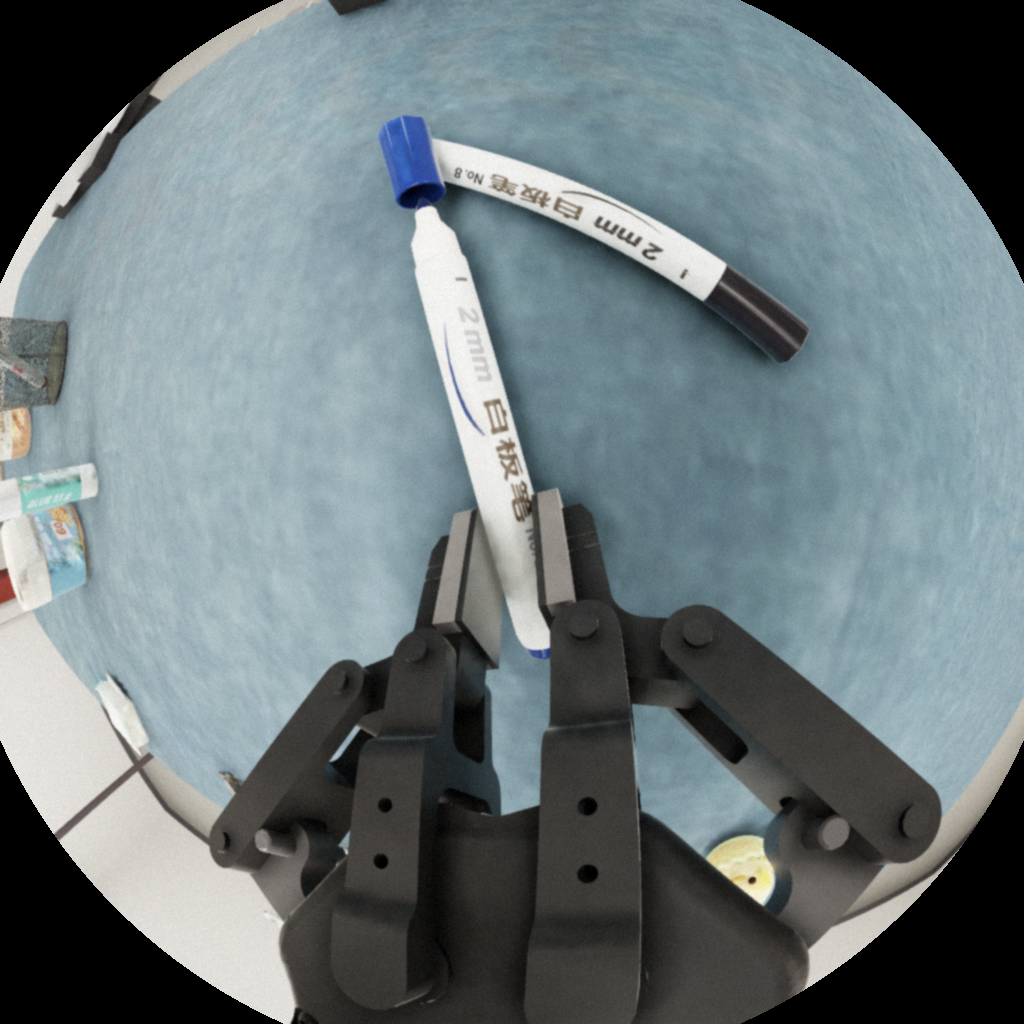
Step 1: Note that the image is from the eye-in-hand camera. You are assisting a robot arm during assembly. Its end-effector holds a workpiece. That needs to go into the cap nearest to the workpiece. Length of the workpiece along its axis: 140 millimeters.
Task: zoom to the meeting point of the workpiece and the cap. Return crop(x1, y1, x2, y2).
crop(360, 180, 500, 320)
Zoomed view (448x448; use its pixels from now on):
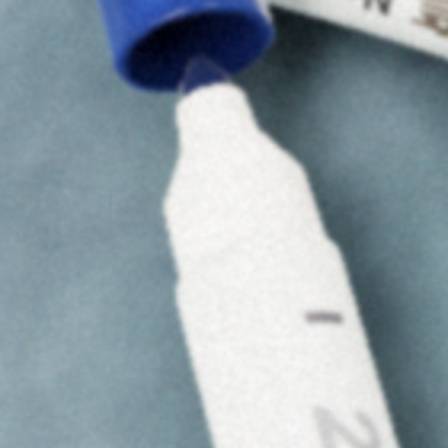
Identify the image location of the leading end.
(198, 61)
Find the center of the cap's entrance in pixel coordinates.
(195, 51)
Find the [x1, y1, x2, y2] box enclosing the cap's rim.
[125, 11, 264, 88]
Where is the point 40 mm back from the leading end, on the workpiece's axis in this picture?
(295, 408)
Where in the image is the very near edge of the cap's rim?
(185, 16)
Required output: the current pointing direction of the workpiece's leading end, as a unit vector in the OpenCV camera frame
[-0.27, -0.95, -0.16]
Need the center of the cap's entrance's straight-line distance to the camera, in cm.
12.7 cm
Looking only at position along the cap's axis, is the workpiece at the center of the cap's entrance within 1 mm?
Yes
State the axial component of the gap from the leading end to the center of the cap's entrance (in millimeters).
0.1 mm
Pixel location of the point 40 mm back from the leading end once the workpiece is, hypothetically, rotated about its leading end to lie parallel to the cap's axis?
(298, 423)
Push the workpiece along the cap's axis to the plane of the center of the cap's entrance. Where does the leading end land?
(198, 60)
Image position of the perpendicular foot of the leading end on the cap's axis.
(195, 52)
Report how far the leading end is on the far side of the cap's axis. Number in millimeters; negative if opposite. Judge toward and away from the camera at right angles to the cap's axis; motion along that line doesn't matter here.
1.7
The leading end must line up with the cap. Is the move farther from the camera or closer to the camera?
Closer
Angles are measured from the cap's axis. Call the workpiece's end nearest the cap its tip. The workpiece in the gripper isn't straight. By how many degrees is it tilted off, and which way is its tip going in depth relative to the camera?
6°, tip away from the camera
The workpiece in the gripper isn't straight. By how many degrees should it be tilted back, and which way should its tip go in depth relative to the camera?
6°, tip toward the camera
